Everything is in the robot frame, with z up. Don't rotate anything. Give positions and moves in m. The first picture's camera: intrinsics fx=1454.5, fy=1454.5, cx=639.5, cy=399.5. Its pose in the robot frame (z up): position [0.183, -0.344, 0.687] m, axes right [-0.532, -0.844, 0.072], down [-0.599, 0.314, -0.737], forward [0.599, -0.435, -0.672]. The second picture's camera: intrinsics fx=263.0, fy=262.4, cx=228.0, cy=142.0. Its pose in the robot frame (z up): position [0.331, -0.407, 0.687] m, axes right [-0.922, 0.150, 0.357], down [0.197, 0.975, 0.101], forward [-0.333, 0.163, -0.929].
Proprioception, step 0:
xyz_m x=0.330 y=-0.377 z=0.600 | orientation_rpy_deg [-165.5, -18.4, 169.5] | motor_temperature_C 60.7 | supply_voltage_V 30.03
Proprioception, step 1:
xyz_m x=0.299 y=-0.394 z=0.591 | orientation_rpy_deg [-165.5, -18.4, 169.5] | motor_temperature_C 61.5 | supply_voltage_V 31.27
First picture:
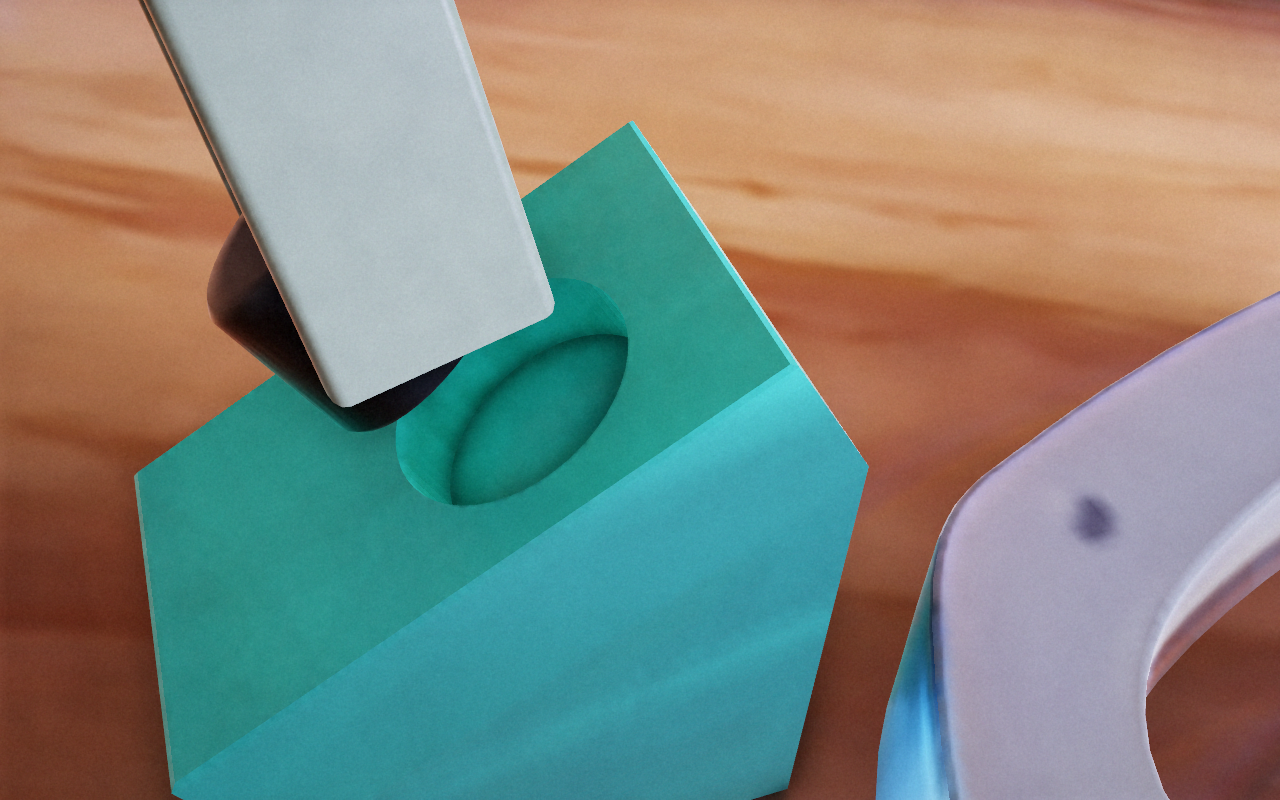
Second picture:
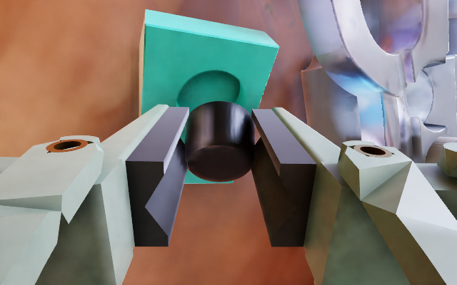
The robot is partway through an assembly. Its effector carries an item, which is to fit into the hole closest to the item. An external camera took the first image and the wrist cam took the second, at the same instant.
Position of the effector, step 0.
x=0.330 y=-0.377 z=0.600

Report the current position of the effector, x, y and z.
x=0.299 y=-0.394 z=0.591
